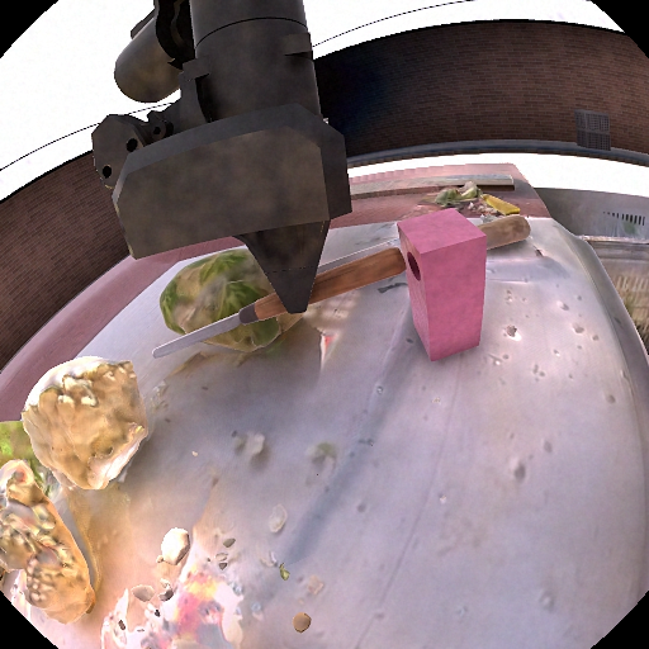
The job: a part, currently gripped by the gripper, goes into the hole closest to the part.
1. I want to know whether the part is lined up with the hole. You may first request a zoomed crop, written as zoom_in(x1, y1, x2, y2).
zoom_in(300, 180, 470, 350)
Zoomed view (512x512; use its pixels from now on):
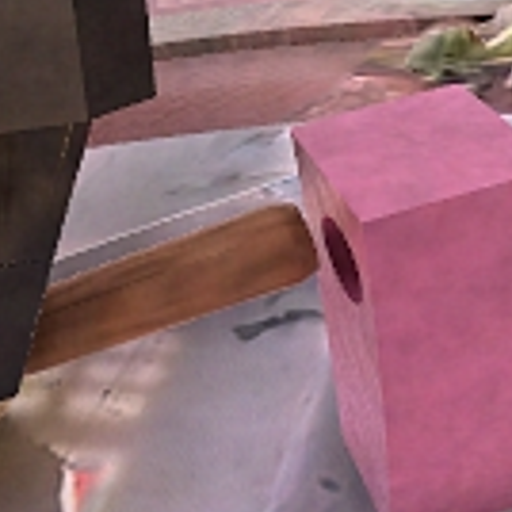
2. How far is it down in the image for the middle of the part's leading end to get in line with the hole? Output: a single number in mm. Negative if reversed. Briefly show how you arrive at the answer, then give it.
Leading end at (309, 234), hole at (341, 259)
Gap along the axis ≈ 2.5 mm
Pushed straight in, it lands at (321, 230)
Its miss has a component of 32.9 px up in the image
Scale that way ≈ 5.16 px/mm
Offset = 32.9 / 5.16 = 6.4 mm
Final answer: 6.4
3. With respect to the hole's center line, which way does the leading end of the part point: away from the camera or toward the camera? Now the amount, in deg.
Toward, 2 deg
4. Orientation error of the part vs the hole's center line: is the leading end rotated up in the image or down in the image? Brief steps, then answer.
Leading end at (309, 234)
50 mm back along its center line: (76, 317)
If it were straight, that would be at (72, 309)
The difference has a component of 9.0 px down in the image
At about 4.97 px/mm, that's 9.0 / 4.97 = 1.8 mm
Its tail end leans asin(1.8 / 50) = 2° that way, so its leading end points up in the image
Final answer: Up
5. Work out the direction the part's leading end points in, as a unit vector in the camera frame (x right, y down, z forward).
[0.93, -0.32, -0.18]
